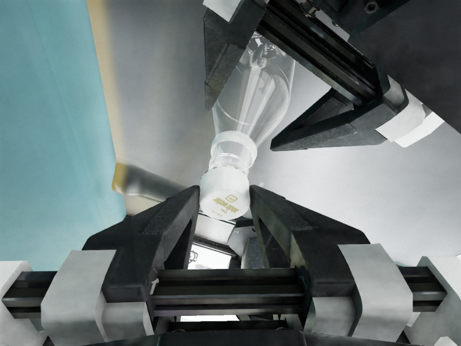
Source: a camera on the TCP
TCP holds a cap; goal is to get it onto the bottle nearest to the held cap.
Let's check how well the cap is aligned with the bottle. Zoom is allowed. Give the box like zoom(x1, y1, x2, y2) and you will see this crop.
zoom(170, 130, 270, 230)
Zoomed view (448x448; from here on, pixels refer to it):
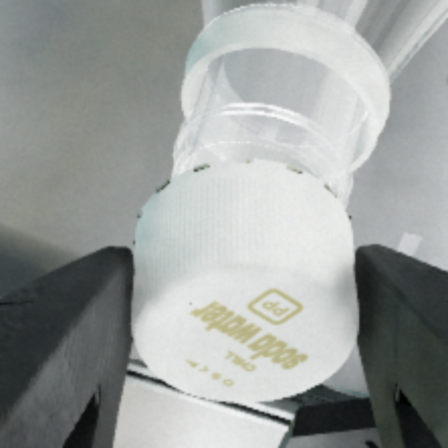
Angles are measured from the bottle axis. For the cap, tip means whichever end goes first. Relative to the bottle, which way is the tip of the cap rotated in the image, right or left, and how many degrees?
Left, 13 degrees
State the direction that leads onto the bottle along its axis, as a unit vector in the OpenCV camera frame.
[0.22, -0.75, 0.63]
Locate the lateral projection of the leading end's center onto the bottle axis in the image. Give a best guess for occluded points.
(244, 229)
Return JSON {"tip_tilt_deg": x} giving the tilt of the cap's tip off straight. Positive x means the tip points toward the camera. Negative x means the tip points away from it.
{"tip_tilt_deg": -8}
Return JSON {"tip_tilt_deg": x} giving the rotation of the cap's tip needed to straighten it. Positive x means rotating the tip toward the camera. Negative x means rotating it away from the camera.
{"tip_tilt_deg": 8}
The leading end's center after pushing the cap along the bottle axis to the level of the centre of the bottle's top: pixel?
(254, 202)
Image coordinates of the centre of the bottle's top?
(254, 195)
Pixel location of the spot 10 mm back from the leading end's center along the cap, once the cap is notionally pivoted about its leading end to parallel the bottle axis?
(226, 293)
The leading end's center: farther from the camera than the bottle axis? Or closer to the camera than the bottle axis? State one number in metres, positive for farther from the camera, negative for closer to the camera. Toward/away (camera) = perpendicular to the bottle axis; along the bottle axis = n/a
+0.0017
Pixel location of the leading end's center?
(244, 236)
